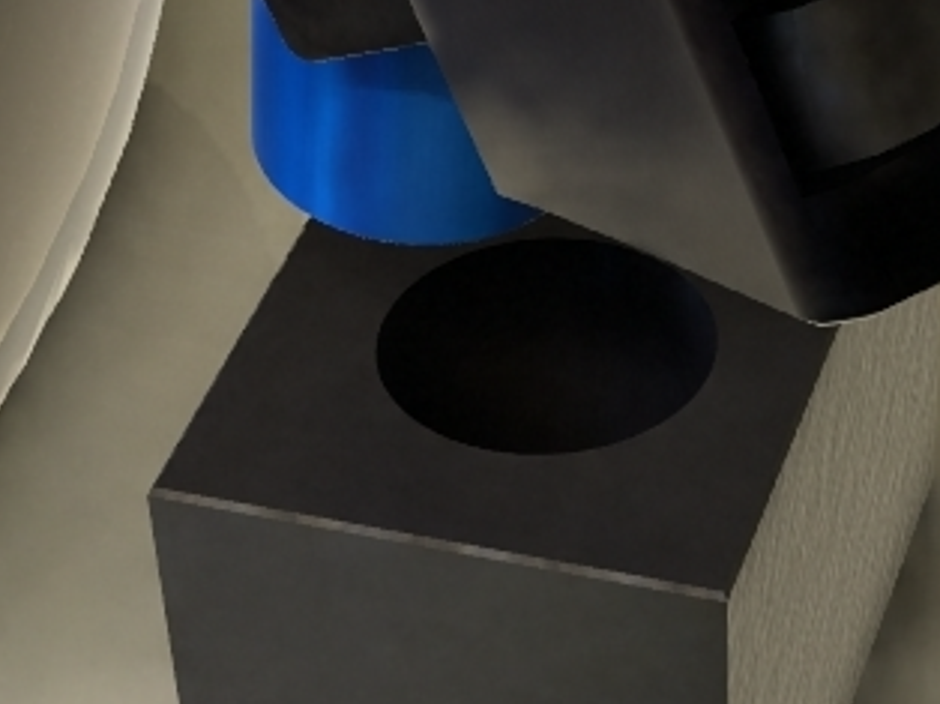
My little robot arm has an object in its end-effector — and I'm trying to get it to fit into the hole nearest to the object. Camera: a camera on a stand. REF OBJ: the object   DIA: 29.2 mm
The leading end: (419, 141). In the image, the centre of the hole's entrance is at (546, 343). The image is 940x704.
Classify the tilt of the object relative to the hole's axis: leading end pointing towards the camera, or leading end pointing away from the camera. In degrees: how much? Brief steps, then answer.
If it were straight, the object would be seen about 54° from end-on
It's seen about 52° from end-on
Its top leans 54 - 52 = 2° towards the camera, so its leading end points away from the camera
=> 2° away

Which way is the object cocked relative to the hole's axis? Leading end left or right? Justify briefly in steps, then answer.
Leading end at (419, 141)
10 mm back along its center line: (423, 47)
If it were straight, that would be at (412, 45)
The difference has a component of 11.5 px right
At about 11.75 px/mm, that's 11.5 / 11.75 = 1.0 mm
Its top leans asin(1.0 / 10) = 6° that way, so its leading end points left
=> left

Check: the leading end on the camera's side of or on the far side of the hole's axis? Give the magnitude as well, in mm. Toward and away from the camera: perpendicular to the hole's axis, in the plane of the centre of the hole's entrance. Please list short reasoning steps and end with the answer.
Leading end at (419, 141), hole at (546, 343)
Gap along the axis ≈ 21.2 mm
Pushed straight in, it lands at (434, 331)
Its miss has a component of 19.0 px away from the camera
Scale that way ≈ 6.98 px/mm
Offset = 19.0 / 6.98 = 2.7 mm
=> 2.7 mm to the far side

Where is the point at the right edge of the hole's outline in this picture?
(717, 331)

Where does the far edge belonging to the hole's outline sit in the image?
(537, 238)

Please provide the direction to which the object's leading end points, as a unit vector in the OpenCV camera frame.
[-0.04, 0.70, 0.72]
